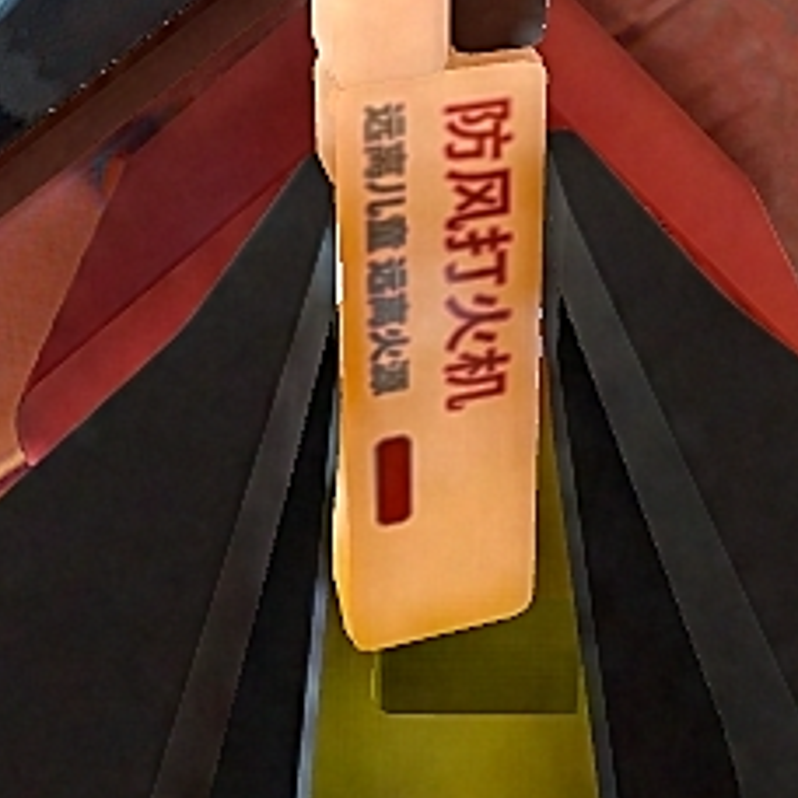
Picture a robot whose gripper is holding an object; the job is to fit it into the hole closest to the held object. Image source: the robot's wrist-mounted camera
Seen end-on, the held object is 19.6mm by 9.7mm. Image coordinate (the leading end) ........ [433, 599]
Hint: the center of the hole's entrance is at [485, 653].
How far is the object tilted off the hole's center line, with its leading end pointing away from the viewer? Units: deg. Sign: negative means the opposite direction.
-0.3
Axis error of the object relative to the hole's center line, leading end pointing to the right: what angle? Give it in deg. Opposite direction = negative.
1.2
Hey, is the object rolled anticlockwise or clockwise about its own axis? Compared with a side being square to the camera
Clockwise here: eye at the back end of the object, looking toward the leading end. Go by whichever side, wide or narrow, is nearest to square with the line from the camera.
anticlockwise
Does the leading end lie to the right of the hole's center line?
no
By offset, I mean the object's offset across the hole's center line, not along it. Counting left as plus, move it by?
-5.5 mm
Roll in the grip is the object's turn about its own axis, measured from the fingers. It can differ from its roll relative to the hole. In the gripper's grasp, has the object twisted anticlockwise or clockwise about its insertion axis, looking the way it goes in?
Anticlockwise
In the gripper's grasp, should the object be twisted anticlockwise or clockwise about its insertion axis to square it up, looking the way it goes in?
Clockwise
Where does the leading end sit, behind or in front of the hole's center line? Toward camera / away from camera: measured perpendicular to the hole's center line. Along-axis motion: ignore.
behind
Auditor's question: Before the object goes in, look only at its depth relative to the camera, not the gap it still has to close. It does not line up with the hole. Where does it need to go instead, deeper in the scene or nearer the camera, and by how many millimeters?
Nearer the camera, 4.8 mm
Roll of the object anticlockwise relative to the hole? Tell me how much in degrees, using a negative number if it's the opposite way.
14.5
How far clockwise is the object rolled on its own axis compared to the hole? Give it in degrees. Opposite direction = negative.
-14.5
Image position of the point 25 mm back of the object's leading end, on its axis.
[431, 403]
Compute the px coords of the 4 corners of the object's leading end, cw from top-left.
[336, 580], [504, 541], [533, 618], [353, 663]
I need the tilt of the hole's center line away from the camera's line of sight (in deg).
38.8
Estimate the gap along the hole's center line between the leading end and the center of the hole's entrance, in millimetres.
1.2
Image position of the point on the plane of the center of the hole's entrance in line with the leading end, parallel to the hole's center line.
[433, 607]
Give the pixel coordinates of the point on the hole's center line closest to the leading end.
[485, 644]
